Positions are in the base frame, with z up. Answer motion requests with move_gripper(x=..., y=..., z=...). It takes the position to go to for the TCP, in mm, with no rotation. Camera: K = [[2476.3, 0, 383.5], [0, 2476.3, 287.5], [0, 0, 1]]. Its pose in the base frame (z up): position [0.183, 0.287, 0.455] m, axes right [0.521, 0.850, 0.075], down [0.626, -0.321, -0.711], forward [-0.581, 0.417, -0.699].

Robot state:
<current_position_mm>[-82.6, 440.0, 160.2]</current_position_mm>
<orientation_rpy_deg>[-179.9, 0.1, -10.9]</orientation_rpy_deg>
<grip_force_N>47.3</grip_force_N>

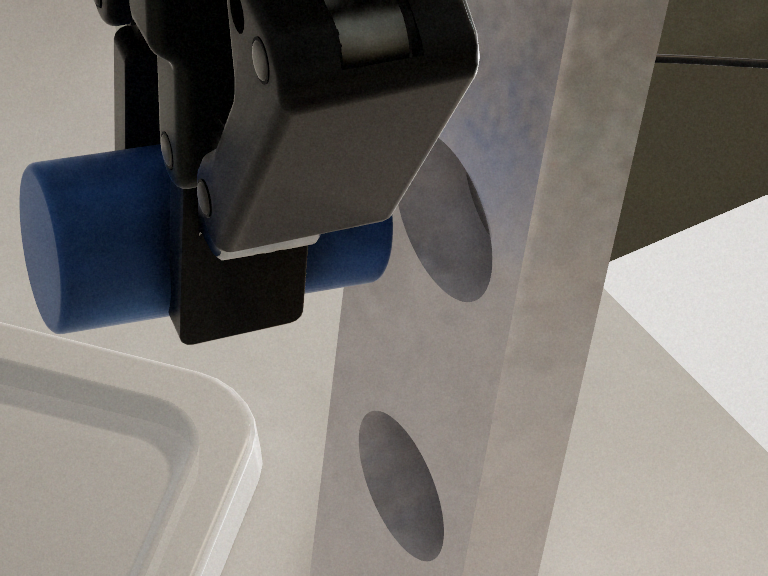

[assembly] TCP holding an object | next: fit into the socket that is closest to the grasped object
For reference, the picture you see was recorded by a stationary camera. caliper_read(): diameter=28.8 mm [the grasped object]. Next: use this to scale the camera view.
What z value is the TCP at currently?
160.2 mm
